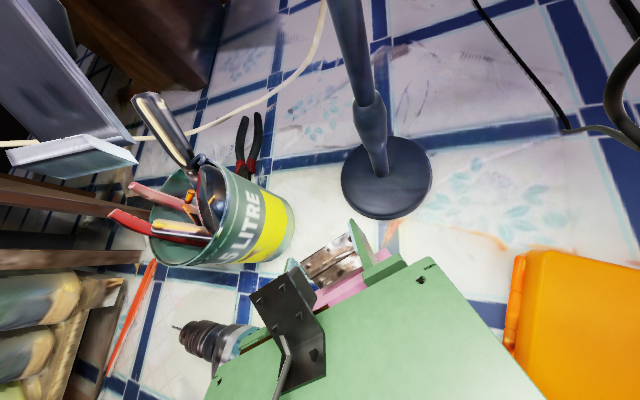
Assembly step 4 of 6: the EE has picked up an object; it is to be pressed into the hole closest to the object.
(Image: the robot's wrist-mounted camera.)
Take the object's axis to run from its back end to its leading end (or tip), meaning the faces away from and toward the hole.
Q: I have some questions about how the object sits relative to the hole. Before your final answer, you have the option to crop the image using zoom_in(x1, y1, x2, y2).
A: zoom_in(290, 240, 390, 340)
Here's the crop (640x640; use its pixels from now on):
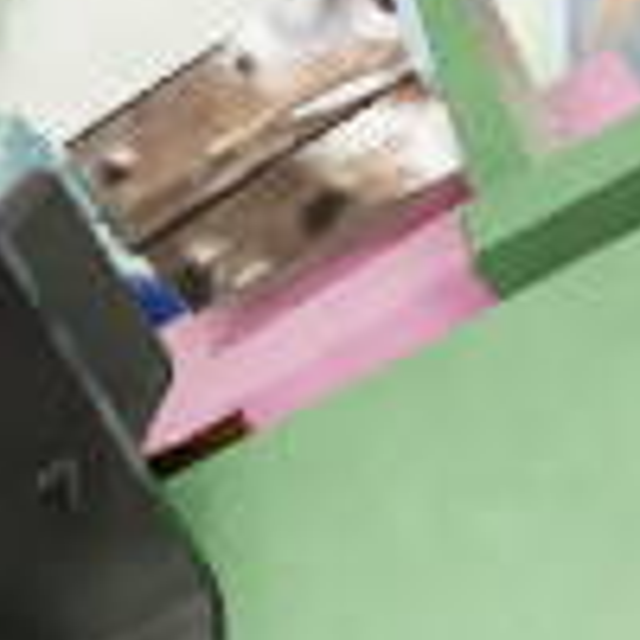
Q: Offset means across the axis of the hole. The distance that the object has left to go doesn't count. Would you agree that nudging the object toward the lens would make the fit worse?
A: Yes
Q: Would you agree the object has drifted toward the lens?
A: Yes
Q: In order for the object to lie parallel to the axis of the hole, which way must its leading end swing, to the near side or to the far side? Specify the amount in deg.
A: Far side, 1°
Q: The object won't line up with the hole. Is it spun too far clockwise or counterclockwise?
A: It's spun 4° too far clockwise.
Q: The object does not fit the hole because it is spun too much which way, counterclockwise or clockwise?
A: clockwise
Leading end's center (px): (362, 221)
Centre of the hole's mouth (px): (382, 244)
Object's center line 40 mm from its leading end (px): (224, 32)
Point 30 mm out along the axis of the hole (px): (281, 113)
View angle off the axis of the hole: 61°
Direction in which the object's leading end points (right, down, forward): [0.58, 0.81, 0.09]
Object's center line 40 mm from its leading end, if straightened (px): (221, 38)
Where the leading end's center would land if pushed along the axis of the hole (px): (395, 264)
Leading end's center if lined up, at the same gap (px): (350, 203)
